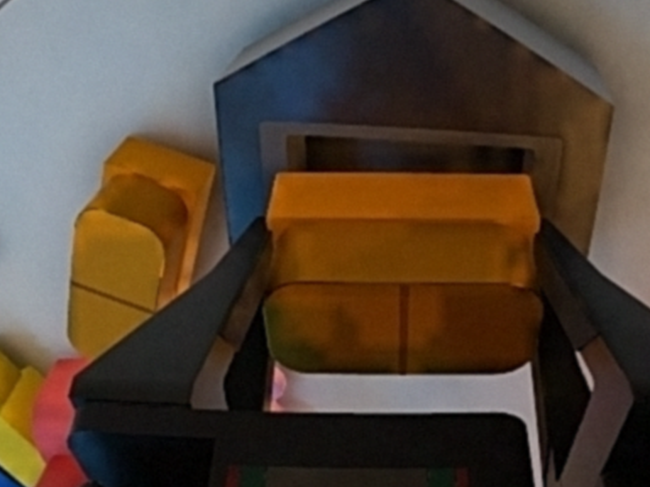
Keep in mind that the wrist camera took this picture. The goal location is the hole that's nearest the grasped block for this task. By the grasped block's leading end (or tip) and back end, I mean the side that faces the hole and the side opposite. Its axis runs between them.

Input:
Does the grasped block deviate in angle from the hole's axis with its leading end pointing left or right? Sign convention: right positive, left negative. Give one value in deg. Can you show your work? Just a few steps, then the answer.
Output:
Leading end at (402, 223)
30 mm back along its center line: (403, 302)
If it were straight, that would be at (391, 293)
The difference has a component of 13.4 px right
At about 4.48 px/mm, that's 13.4 / 4.48 = 3.0 mm
Its back end leans asin(3.0 / 30) = 6° that way, so its leading end points left
Final answer: -6
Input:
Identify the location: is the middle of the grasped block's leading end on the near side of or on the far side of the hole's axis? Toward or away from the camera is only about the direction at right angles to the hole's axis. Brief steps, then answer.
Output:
Leading end at (402, 223), hole at (407, 195)
Gap along the axis ≈ 7.3 mm
Pushed straight in, it lands at (404, 208)
Its miss has a component of 13.2 px to the far side
Scale that way ≈ 3.29 px/mm
Offset = 13.2 / 3.29 = 4.0 mm
Final answer: Far side
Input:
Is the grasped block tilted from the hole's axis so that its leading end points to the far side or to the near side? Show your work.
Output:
If it were straight, the grasped block would be seen about 32° from end-on
It's seen about 37° from end-on
Its back end leans 37 - 32 = 5° to the far side, so its leading end points to the near side
Final answer: Near side
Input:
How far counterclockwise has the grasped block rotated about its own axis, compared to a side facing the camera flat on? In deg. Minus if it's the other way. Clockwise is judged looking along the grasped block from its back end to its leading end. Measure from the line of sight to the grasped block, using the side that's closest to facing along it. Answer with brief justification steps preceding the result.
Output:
Across its leading end, its midline runs from (280, 222) to (522, 224)
Square to the camera, that would run from (281, 224) to (523, 221)
So it's rolled about 1° clockwise
Final answer: -1
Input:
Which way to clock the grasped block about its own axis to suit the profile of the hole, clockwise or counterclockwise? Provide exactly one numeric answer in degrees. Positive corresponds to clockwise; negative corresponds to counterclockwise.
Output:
0
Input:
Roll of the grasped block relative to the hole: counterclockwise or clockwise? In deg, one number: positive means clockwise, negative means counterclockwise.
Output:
0
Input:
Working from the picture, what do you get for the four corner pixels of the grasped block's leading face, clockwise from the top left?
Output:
(275, 171), (529, 174), (516, 269), (285, 268)
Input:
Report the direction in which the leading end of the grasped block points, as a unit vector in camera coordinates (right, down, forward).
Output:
[-0.01, -0.61, 0.79]
